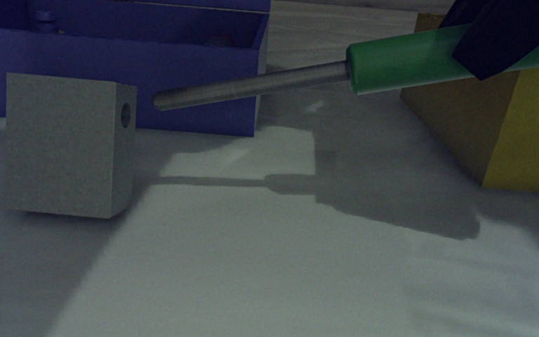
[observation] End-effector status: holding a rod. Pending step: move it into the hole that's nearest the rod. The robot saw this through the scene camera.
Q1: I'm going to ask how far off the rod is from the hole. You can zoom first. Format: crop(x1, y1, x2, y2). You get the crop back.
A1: crop(80, 10, 270, 200)
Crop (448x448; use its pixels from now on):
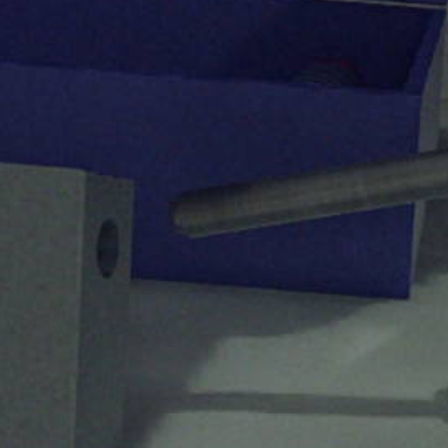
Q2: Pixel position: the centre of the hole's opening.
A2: (108, 248)
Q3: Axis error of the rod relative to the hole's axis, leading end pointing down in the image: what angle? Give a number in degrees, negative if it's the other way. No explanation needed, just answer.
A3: 14
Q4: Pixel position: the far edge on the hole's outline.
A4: (119, 249)
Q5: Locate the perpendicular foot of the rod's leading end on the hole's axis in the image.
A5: (176, 254)
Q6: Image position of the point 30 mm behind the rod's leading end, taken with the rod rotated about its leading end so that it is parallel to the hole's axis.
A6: (400, 237)
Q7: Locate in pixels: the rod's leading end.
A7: (173, 217)
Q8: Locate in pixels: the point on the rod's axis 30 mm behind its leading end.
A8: (396, 180)
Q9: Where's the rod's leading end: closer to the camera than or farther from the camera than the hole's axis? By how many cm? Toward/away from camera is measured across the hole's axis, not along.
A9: Closer, 0.24 cm
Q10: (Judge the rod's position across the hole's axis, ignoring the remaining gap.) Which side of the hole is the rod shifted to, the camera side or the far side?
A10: The camera side, 2.4 mm.
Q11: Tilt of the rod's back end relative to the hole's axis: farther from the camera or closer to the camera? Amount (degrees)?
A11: Closer, 4 degrees
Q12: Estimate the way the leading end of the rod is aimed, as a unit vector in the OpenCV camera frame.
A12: [-0.98, 0.14, 0.12]
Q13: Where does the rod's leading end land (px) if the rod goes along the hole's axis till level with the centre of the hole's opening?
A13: (103, 210)
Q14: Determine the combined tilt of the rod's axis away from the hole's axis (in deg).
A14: 14 degrees
